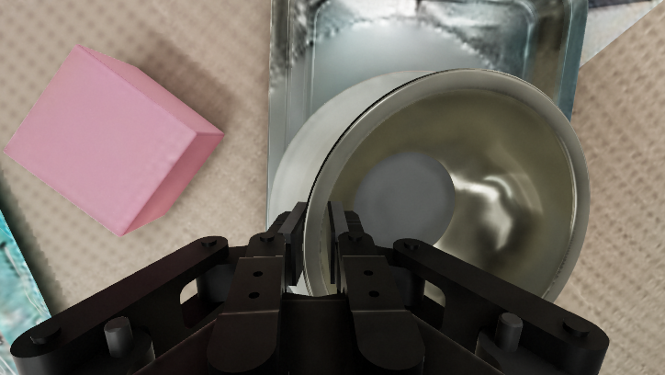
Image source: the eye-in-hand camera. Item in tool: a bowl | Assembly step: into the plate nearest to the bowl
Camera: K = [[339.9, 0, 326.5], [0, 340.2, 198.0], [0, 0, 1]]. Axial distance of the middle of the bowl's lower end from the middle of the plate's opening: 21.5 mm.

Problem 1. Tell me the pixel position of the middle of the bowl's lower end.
(405, 206)

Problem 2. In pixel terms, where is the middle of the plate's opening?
(412, 219)

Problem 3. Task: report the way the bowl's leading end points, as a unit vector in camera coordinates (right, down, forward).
[-0.22, -0.23, 0.95]

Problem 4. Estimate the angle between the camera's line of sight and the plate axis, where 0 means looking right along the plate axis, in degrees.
21°

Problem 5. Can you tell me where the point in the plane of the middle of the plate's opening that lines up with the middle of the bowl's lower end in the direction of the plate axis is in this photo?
(396, 199)

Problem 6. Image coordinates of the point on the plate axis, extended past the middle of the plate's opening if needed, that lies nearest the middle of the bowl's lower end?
(422, 228)

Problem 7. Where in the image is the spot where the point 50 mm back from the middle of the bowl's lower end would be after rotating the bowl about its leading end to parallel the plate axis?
(434, 229)

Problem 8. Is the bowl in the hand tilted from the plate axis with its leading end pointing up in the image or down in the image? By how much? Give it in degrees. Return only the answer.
Up, 3°

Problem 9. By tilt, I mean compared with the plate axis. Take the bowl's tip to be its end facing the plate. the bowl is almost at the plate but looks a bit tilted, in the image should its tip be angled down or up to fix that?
its tip should be angled down.

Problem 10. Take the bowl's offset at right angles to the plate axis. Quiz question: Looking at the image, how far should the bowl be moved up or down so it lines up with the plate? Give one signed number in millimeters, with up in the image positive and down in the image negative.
-13.3 mm

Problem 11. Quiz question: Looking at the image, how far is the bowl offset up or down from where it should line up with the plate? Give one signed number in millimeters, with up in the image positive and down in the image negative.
+13.3 mm

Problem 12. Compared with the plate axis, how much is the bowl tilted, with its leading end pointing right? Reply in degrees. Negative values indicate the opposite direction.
-11

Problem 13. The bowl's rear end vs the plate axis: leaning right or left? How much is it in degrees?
Right, 11°

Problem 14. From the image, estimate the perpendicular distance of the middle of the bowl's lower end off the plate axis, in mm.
17.0 mm
